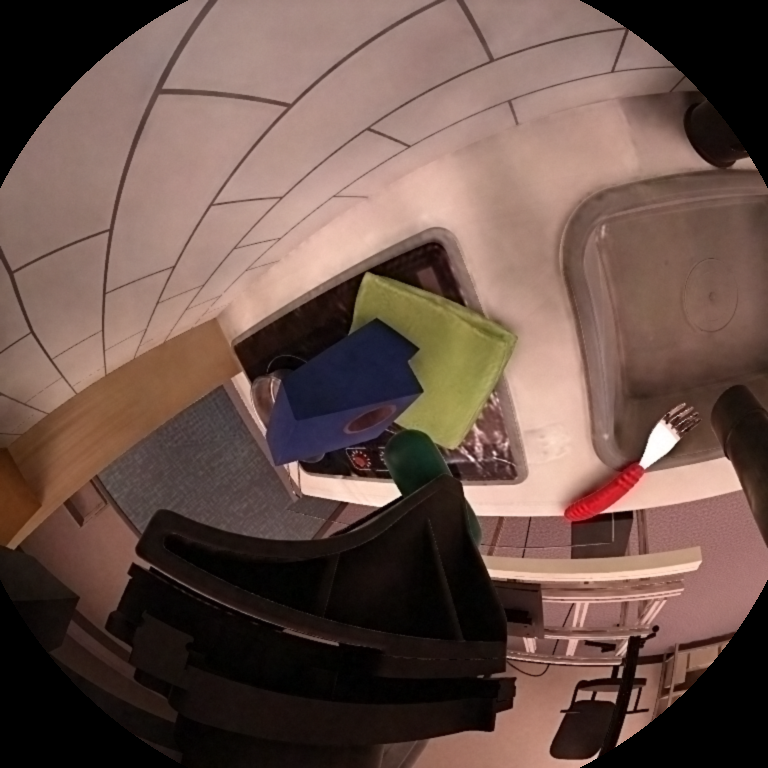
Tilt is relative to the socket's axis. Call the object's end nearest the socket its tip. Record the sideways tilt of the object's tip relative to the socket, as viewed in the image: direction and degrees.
Left, 2°

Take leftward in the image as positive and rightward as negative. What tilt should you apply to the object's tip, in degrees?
-2°

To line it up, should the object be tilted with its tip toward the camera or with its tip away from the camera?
Tilt it 3° with its tip away from the camera.

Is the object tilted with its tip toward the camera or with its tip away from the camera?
It's tilted 3° with its tip toward the camera.

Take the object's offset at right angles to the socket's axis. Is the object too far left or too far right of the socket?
right

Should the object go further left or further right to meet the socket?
left

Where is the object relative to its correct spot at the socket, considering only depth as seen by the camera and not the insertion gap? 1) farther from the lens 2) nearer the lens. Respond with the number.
2

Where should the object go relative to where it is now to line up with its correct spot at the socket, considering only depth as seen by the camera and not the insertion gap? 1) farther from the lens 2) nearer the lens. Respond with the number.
1

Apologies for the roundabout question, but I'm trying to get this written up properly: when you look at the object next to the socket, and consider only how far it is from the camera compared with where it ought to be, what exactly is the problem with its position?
It's too close to the camera
